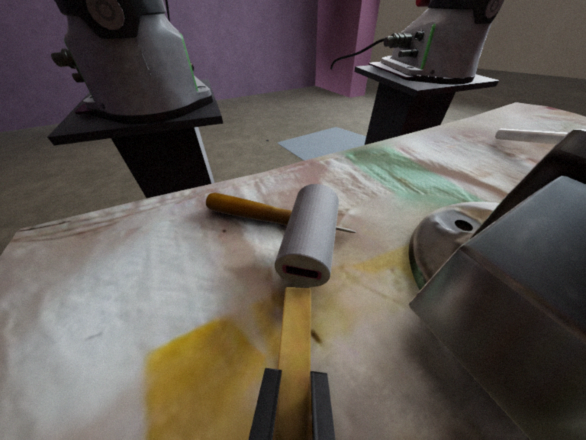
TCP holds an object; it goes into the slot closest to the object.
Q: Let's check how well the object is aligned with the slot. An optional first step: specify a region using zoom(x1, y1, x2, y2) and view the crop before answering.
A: zoom(210, 220, 380, 390)
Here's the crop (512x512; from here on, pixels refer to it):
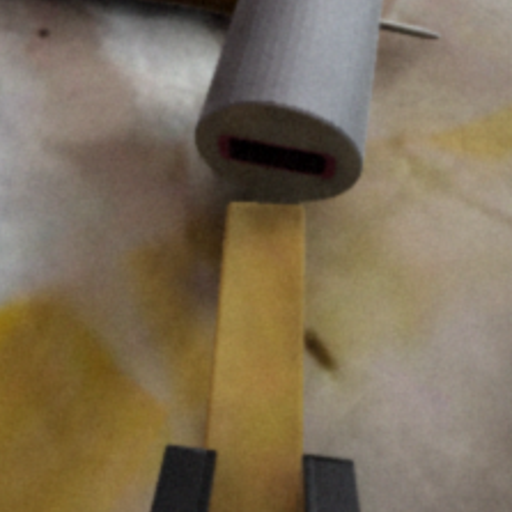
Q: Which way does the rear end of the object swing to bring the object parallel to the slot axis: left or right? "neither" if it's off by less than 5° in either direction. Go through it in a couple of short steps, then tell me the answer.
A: Leading end at (266, 204)
30 mm back along its center line: (255, 403)
If it were straight, that would be at (224, 392)
The difference has a component of 33.7 px right
At about 6.9 px/mm, that's 33.7 / 6.9 = 4.9 mm
Its rear end leans asin(4.9 / 30) = 9° that way, so its leading end points left
Final answer: Left
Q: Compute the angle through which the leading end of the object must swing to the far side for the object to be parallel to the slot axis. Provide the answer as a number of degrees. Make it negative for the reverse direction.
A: 8
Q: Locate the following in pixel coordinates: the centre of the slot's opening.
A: (276, 156)
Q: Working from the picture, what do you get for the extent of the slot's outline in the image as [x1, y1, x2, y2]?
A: [227, 136, 326, 176]
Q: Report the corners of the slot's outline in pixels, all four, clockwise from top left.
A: (227, 136), (326, 155), (323, 176), (228, 157)
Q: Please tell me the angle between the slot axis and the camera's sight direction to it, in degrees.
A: 58°
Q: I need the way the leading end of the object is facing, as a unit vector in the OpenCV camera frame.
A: [0.07, -0.80, 0.59]
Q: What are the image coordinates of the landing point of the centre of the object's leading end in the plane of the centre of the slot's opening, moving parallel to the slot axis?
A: (275, 162)
